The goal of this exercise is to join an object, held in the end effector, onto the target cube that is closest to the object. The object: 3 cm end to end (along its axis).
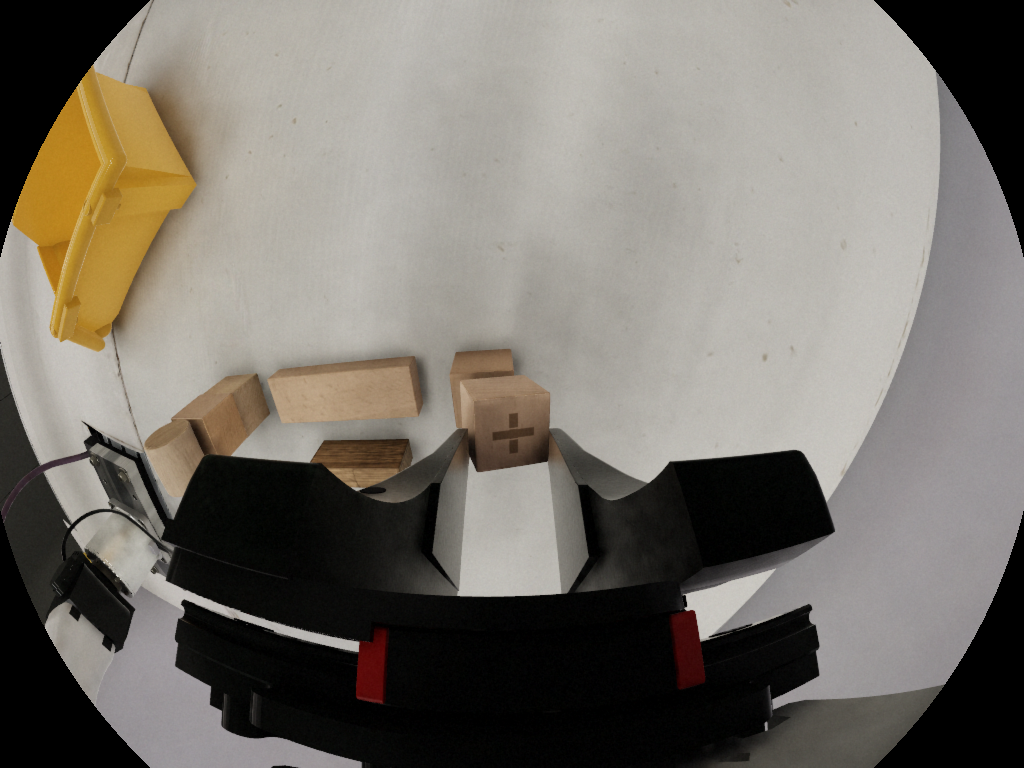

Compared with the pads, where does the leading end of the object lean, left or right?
Left

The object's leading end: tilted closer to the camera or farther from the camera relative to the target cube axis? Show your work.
Leading end at (493, 408)
30 mm back along its center line: (513, 433)
If it were straight, that would be at (493, 446)
The difference has a component of 11.6 px closer to the camera
At about 2.18 px/mm, that's 11.6 / 2.18 = 5.3 mm
Its back end leans asin(5.3 / 30) = 10° that way, so its leading end points farther from the camera
=> Farther

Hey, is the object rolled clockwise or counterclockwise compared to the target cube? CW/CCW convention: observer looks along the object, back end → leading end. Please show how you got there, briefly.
Across its leading end, its midline runs from (461, 412) to (524, 405)
Matched to the target cube, that would run from (461, 414) to (524, 403)
So it's rolled about 4° clockwise
=> Clockwise

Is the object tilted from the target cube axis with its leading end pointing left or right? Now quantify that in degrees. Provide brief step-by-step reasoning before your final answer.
Leading end at (493, 408)
30 mm back along its center line: (513, 433)
If it were straight, that would be at (493, 446)
The difference has a component of 19.5 px right
At about 2.64 px/mm, that's 19.5 / 2.64 = 7.4 mm
Its back end leans asin(7.4 / 30) = 14° that way, so its leading end points left
=> 14 degrees left

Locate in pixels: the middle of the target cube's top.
(483, 400)

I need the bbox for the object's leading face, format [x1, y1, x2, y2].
[459, 374, 524, 442]

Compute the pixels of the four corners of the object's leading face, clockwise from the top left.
(459, 379), (524, 374), (524, 434), (462, 442)

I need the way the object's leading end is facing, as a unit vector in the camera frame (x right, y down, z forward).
[-0.30, -0.25, 0.92]

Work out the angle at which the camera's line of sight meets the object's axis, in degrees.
24

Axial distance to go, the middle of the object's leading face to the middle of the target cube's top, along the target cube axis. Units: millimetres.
9.1 mm

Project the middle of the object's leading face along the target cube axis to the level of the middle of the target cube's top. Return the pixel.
(493, 399)
